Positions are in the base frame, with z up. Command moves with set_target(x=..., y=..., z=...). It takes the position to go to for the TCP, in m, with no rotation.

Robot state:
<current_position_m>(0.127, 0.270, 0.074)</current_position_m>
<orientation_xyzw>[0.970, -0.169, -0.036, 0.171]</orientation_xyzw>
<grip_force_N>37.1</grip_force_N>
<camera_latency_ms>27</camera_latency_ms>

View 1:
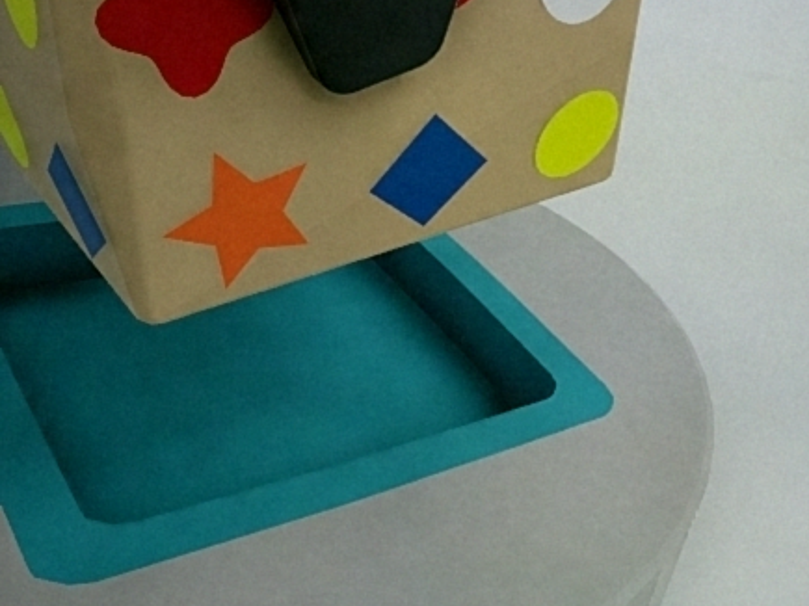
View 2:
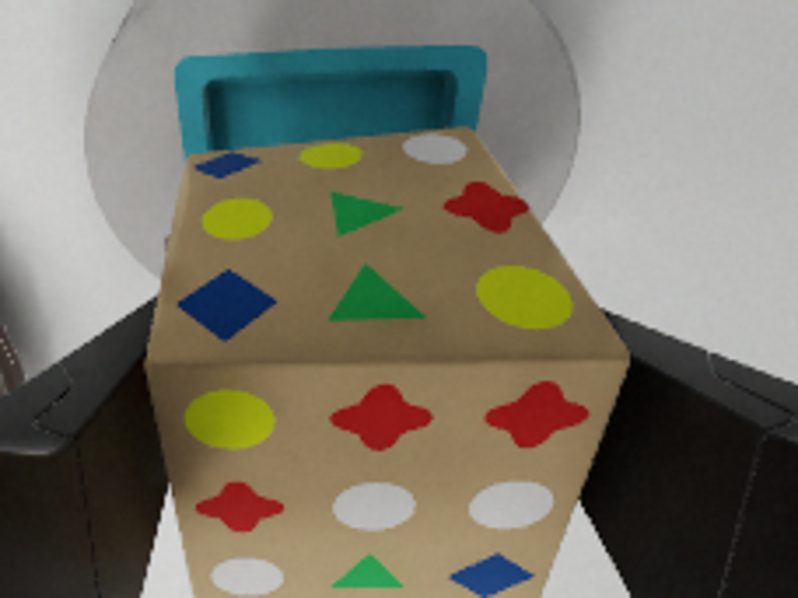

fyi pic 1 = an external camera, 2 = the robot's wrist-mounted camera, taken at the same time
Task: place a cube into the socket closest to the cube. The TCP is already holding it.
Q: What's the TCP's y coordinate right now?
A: 0.270
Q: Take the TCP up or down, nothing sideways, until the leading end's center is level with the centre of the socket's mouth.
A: set_target(x=0.127, y=0.270, z=0.049)
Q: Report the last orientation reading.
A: [0.970, -0.169, -0.036, 0.171]
